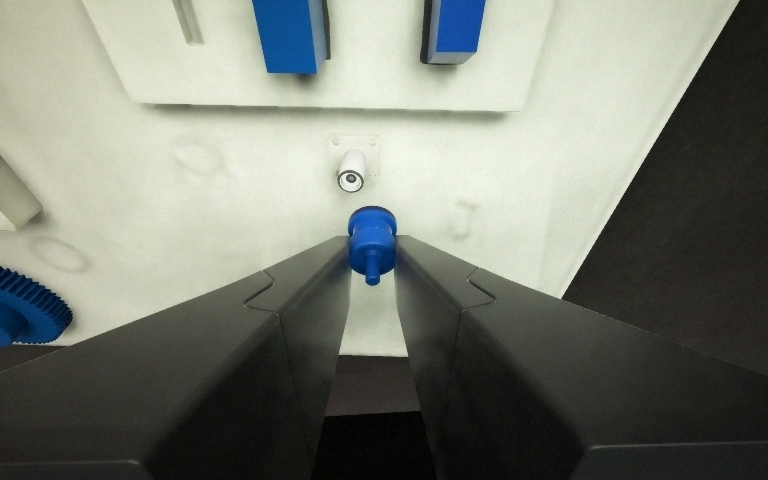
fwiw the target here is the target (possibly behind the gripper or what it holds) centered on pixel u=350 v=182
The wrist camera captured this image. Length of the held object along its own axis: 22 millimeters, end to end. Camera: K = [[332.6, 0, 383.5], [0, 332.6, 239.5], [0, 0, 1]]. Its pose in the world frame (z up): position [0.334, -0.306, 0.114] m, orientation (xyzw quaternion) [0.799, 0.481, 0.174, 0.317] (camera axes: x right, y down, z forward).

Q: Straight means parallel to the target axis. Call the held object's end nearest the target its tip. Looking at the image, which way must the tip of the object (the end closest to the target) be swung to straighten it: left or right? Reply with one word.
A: right
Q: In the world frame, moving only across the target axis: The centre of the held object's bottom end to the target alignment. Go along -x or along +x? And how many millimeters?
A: -x, 8 mm
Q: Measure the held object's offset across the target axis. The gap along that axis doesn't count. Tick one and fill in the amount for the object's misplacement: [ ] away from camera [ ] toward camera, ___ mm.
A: Away from camera, 3 mm
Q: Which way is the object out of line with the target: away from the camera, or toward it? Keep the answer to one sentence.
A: It is out of line away from the camera.
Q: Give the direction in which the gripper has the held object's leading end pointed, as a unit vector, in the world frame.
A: [-0.04, -0.04, -1.00]
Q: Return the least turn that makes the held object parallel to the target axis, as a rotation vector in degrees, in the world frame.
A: [2, -2, 0]
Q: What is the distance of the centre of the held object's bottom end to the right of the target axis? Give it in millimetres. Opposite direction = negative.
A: 8
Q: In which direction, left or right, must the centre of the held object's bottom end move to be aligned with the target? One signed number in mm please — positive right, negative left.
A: -8
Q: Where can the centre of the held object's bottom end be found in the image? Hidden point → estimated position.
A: [372, 223]
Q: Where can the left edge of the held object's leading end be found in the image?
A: [348, 221]
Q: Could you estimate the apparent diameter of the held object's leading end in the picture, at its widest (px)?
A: 48 px
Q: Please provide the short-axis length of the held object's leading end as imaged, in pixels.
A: 37 px
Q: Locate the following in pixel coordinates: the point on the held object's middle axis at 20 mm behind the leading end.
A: [372, 275]
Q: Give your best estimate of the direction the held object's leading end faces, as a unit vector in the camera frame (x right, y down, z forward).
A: [-0.03, -0.68, 0.73]
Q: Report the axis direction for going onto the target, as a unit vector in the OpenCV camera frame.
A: [0.03, -0.67, 0.74]
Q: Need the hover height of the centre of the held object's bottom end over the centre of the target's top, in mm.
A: 15 mm
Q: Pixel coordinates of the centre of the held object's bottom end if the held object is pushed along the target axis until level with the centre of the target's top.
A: [374, 194]
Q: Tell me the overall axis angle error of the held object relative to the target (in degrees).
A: 3 deg
